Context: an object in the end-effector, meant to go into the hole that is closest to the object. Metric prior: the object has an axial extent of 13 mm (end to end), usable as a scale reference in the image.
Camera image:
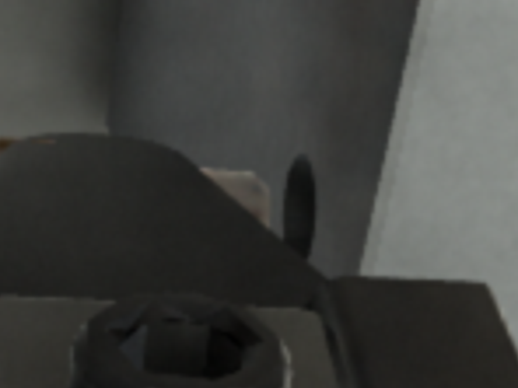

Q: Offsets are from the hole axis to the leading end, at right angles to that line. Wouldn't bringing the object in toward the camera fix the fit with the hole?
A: No

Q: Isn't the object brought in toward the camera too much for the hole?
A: Yes

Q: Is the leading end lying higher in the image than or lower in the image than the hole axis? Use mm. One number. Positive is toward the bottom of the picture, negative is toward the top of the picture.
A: 0

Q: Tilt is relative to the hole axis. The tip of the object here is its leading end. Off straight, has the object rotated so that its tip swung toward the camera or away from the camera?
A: Toward the camera

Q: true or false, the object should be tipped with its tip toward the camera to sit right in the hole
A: false
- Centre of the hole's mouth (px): (299, 212)
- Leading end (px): (268, 216)
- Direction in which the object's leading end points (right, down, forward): [1.00, 0.04, 0.05]
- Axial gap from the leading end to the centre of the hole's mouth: 3 mm
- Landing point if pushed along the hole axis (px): (325, 217)
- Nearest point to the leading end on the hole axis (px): (243, 211)
